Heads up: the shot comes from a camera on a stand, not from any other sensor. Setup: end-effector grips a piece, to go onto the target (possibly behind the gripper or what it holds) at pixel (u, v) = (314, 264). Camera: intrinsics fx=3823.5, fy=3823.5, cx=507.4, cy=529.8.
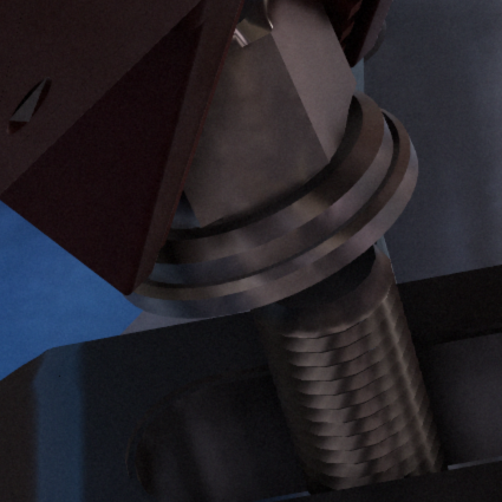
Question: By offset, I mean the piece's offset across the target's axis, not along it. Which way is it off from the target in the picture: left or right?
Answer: Left
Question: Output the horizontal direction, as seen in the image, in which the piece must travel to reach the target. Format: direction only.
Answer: right
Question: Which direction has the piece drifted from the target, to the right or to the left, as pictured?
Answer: It has drifted to the left.
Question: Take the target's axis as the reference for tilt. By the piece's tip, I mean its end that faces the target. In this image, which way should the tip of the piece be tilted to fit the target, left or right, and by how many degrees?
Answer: Left, 7 degrees
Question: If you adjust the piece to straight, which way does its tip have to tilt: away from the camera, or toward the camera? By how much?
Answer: Away from the camera, 10 degrees
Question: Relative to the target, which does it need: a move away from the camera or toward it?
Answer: away
